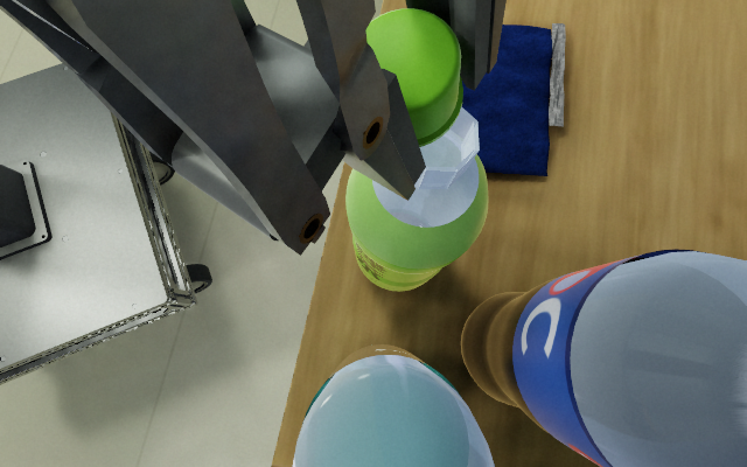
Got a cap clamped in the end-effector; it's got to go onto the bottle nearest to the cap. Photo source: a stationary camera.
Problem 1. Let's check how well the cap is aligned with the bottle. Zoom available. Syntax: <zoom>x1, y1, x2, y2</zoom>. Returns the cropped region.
<zoom>280, 20, 520, 260</zoom>
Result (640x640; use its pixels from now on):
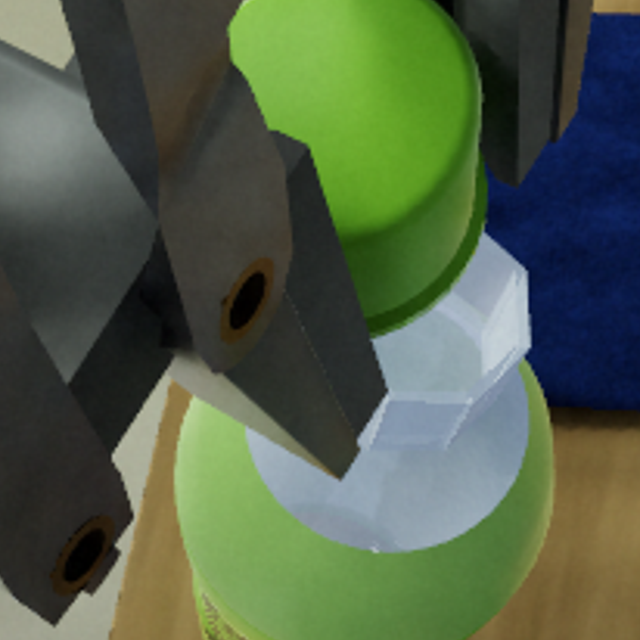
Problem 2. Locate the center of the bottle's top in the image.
(427, 306)
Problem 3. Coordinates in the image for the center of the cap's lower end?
(342, 206)
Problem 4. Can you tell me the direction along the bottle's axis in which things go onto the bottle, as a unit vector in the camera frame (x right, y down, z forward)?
[-0.01, 0.22, 0.98]
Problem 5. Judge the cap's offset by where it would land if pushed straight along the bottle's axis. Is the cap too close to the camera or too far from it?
Too far
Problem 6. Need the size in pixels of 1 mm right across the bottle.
8.1
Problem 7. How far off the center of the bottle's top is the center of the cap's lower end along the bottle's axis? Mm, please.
9.8 mm
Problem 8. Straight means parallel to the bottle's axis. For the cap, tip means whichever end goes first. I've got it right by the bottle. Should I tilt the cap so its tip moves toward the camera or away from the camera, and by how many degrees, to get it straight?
Tip toward the camera, 7°
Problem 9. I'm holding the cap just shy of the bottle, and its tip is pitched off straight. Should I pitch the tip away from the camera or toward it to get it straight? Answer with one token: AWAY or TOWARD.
TOWARD
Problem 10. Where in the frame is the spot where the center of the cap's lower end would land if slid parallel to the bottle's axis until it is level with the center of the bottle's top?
(335, 249)
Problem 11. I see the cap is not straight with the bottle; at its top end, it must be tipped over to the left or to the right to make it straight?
It must be tipped to the right.
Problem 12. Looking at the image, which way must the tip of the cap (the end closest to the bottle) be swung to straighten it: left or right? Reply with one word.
left
